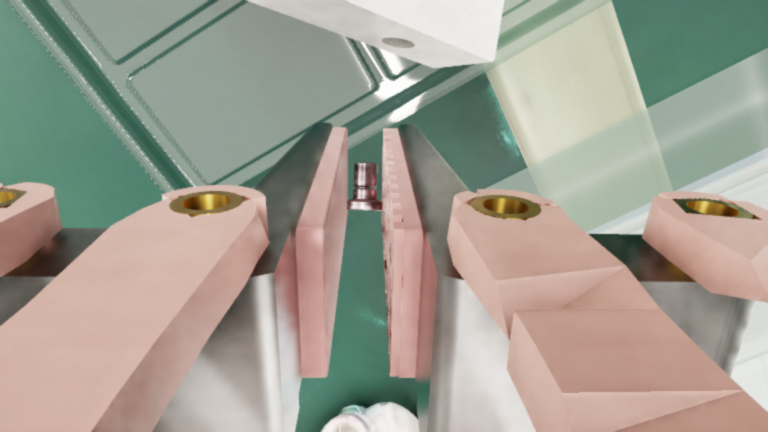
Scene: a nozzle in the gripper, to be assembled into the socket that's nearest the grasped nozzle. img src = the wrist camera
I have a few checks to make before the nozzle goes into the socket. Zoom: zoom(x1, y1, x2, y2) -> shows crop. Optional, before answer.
zoom(280, 0, 550, 270)
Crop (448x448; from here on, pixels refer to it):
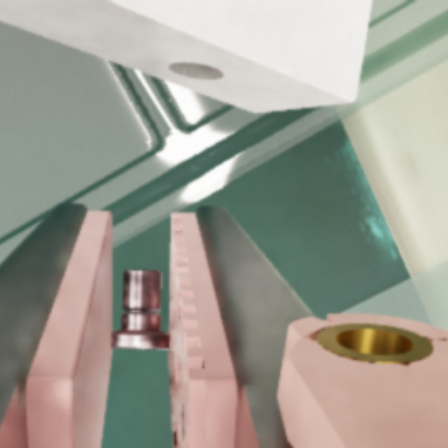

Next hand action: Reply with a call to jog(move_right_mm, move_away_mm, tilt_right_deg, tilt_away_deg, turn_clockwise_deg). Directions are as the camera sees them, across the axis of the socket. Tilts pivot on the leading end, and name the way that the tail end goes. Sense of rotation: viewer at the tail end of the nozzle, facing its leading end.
jog(3.0, -3.4, -7, 4, 0)

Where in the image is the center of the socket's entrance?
(196, 71)

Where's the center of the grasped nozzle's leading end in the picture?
(142, 271)

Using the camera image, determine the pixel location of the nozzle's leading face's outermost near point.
(142, 269)

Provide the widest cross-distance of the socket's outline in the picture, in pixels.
56 px

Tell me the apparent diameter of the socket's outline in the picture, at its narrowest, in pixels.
15 px

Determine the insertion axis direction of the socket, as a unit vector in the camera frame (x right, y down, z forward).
[0.15, -0.99, -0.07]

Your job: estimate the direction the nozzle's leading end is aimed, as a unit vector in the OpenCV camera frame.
[0.03, -1.00, 0.00]

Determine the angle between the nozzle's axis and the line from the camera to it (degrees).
84 degrees

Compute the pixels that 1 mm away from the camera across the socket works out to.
2.2

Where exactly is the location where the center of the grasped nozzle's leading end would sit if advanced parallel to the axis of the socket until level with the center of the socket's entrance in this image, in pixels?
(172, 74)

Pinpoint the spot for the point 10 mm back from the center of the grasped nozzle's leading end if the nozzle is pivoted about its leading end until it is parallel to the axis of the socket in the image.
(131, 345)
